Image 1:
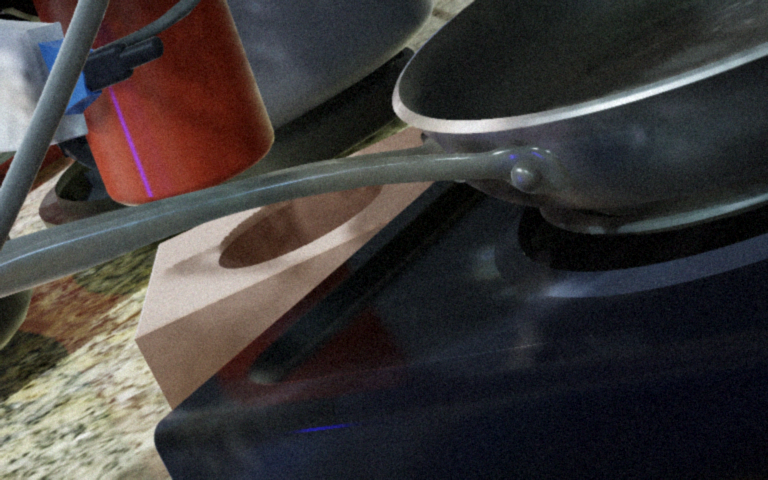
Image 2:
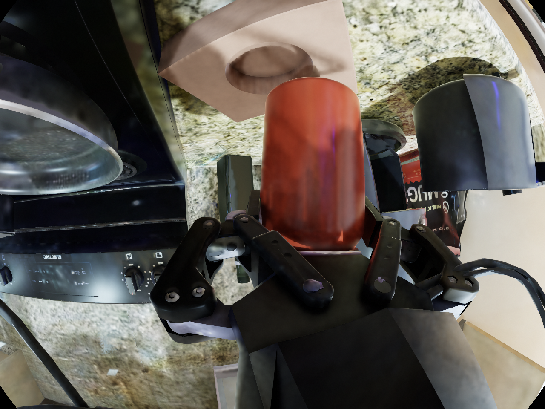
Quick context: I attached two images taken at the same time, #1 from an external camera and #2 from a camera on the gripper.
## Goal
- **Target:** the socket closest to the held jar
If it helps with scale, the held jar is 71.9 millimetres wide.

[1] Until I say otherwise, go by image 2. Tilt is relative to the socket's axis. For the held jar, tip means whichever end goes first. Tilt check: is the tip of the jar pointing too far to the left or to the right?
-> right

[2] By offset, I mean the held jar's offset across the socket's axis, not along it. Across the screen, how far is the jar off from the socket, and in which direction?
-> 30.8 mm to the right

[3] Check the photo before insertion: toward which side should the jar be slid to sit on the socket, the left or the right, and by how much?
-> The left, 30.8 mm

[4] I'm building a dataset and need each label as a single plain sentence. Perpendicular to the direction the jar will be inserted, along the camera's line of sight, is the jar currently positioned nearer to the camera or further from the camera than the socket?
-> It is positioned nearer to the camera.
